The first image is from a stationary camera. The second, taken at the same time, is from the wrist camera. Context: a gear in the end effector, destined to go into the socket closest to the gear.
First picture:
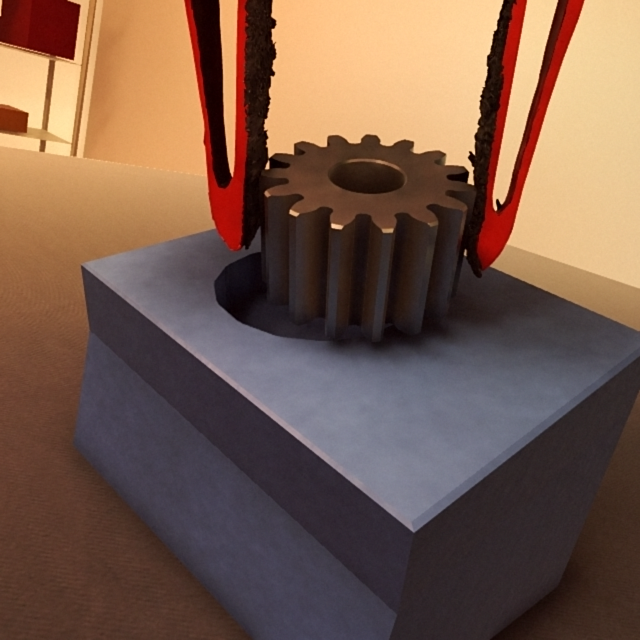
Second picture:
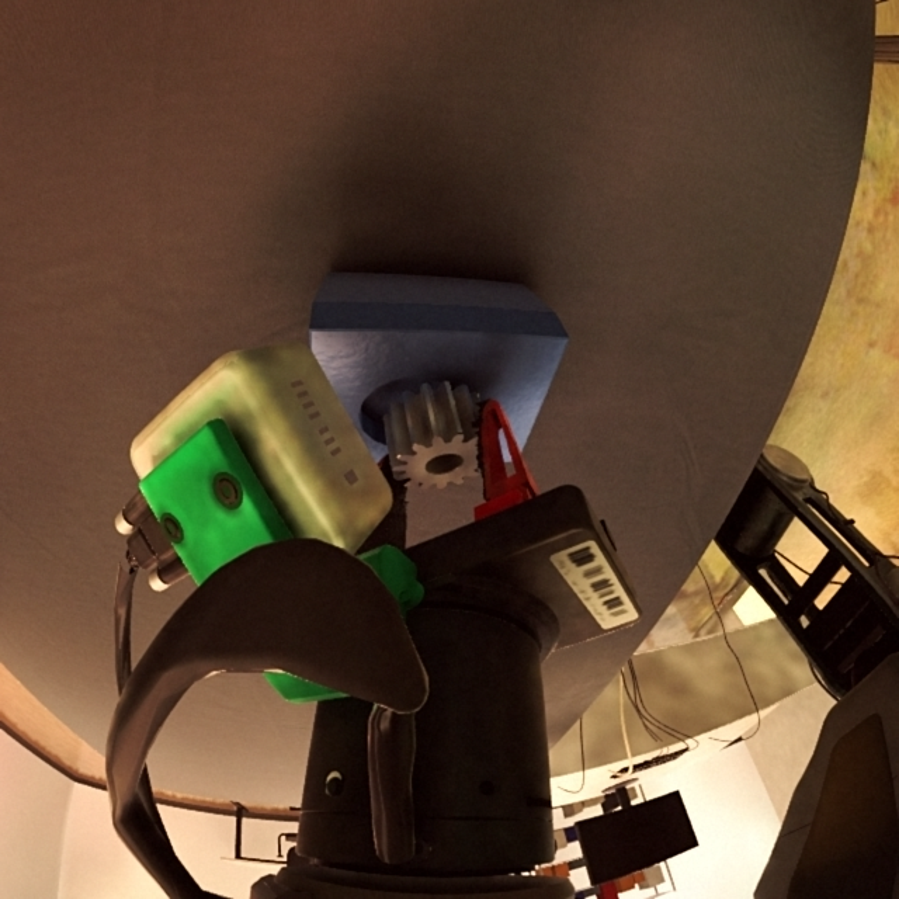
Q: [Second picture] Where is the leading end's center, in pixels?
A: (432,413)
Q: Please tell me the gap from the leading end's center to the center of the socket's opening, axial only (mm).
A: 3.9 mm
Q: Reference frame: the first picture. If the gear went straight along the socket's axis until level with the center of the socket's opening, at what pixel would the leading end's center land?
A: (357,296)
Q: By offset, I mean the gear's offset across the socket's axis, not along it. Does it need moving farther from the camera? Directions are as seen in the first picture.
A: Yes.
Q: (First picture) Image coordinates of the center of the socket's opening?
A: (312,287)
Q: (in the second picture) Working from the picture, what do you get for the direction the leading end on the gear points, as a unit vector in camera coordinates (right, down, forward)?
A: [-0.20, -0.84, 0.51]
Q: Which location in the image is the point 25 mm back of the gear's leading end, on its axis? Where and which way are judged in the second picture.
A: (444,463)
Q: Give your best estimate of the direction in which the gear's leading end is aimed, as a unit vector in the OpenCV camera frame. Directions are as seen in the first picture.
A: [-0.03, 0.79, 0.62]
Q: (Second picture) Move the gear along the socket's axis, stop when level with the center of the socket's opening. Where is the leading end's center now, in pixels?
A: (431,406)
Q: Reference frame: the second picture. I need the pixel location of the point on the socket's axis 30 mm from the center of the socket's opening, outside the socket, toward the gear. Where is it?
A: (417,471)
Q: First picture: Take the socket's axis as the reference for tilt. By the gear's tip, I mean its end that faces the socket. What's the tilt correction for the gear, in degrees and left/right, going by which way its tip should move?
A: 2° left
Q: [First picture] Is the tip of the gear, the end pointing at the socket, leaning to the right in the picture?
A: Yes
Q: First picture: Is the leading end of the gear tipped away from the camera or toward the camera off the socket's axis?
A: away
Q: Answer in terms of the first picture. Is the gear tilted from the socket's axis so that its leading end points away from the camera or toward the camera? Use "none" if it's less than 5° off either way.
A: away
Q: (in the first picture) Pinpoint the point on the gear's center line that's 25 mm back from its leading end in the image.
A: (367,176)
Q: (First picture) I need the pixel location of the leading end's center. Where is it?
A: (358,281)
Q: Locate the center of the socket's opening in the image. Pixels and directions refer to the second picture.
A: (409,415)
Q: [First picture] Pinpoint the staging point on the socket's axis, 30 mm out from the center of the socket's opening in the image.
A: (321,157)
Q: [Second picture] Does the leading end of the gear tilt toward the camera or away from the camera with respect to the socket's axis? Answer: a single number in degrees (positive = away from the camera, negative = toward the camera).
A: -7
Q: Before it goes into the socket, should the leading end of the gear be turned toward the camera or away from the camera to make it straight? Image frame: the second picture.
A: away
